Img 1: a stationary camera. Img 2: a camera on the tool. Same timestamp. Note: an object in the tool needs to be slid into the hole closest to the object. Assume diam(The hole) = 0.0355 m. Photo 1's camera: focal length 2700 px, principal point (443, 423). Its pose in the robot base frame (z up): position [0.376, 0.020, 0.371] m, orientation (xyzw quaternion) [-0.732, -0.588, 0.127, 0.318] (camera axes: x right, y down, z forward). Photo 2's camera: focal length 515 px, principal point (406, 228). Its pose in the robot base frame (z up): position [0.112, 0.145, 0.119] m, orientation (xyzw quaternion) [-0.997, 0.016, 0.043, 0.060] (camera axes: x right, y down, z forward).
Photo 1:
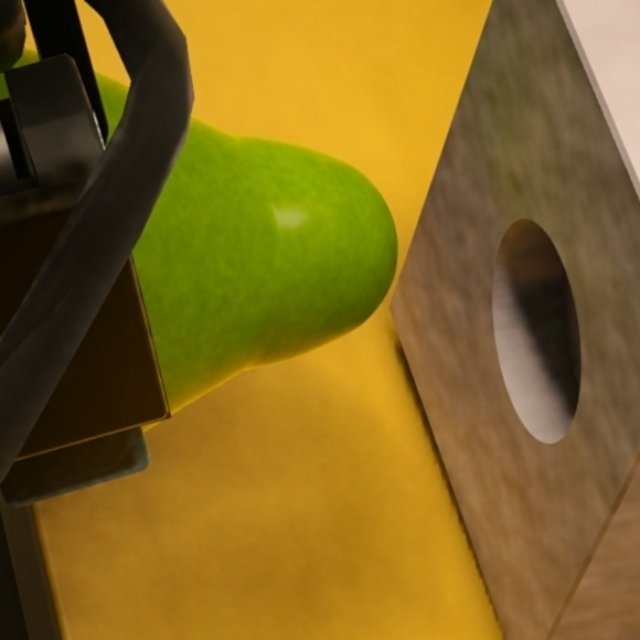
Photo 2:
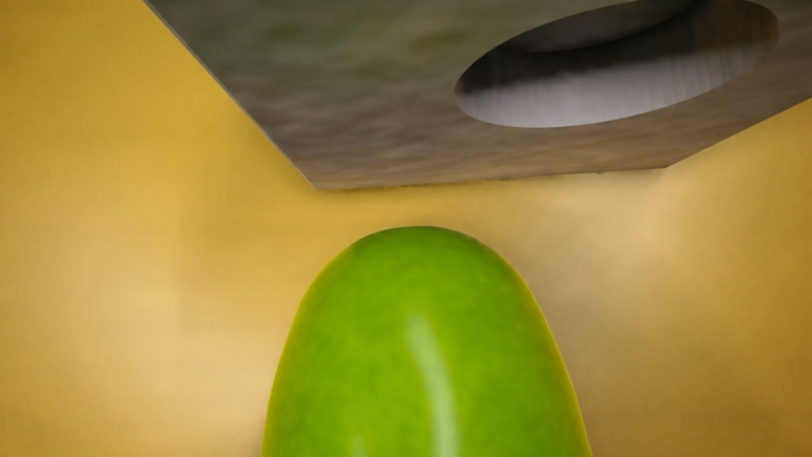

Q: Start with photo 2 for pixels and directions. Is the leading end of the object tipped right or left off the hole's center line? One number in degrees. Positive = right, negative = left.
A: -1

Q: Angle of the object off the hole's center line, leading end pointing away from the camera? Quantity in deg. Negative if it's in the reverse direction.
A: 5

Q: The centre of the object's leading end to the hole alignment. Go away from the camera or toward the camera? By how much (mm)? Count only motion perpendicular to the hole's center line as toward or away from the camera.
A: toward, 0.8 mm

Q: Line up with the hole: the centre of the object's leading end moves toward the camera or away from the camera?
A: toward
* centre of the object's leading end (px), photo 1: (386, 244)
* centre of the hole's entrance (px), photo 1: (535, 331)
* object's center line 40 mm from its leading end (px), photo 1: (150, 257)
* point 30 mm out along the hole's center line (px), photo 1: (355, 355)
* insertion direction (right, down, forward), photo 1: [0.93, -0.14, 0.34]
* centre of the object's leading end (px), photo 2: (410, 232)
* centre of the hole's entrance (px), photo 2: (600, 80)
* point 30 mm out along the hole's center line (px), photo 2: (629, 331)
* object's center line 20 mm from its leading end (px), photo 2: (421, 396)
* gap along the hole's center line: 16.4 mm
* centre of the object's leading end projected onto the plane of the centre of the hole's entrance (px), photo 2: (402, 109)
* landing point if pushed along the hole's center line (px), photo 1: (480, 232)

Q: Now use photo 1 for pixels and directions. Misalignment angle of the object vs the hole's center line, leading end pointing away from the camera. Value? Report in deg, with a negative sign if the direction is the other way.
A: 4
